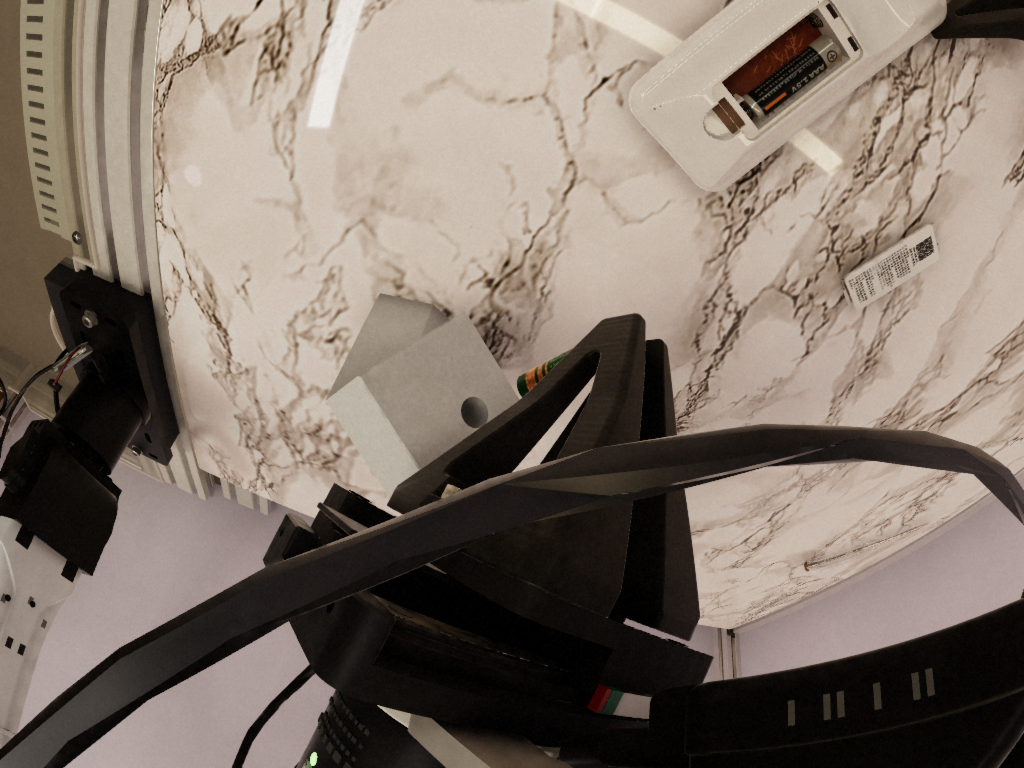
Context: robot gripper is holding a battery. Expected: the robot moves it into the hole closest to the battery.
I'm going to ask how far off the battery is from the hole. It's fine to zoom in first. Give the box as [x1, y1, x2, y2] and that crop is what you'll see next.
[410, 330, 550, 470]
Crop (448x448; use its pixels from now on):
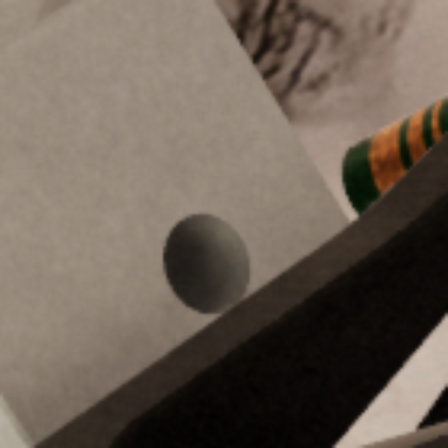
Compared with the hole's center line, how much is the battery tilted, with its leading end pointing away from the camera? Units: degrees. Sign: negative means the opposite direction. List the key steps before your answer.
Leading end at [368, 191]
10 mm back along its center line: [440, 156]
If it were straight, that would be at [430, 169]
The difference has a component of 14.3 px away from the camera
At about 7.37 px/mm, that's 14.3 / 7.37 = 1.9 mm
Its back end leans asin(1.9 / 10) = 11° that way, so its leading end points toward the camera
Answer: -11
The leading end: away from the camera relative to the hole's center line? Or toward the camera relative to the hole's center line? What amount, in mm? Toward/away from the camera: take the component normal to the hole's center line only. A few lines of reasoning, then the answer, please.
Leading end at [368, 191], hole at [207, 263]
Gap along the axis ≈ 29.3 mm
Pushed straight in, it lands at [216, 245]
Its miss has a component of 14.2 px away from the camera
Scale that way ≈ 7.02 px/mm
Offset = 14.2 / 7.02 = 2.0 mm
Answer: away, 2.0 mm
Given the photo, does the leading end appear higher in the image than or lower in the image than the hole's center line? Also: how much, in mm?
higher, 1.7 mm
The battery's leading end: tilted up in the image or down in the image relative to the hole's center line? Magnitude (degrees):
down, 5 deg
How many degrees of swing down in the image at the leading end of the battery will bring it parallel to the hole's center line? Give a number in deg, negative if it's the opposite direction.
-5
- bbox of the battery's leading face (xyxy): [333, 145, 402, 238]
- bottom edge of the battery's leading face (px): [388, 236]
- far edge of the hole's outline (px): [247, 250]
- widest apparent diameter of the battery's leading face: 98 px
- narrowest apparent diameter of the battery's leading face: 61 px
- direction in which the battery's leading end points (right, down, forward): [-0.69, 0.35, 0.63]
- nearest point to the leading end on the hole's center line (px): [360, 212]
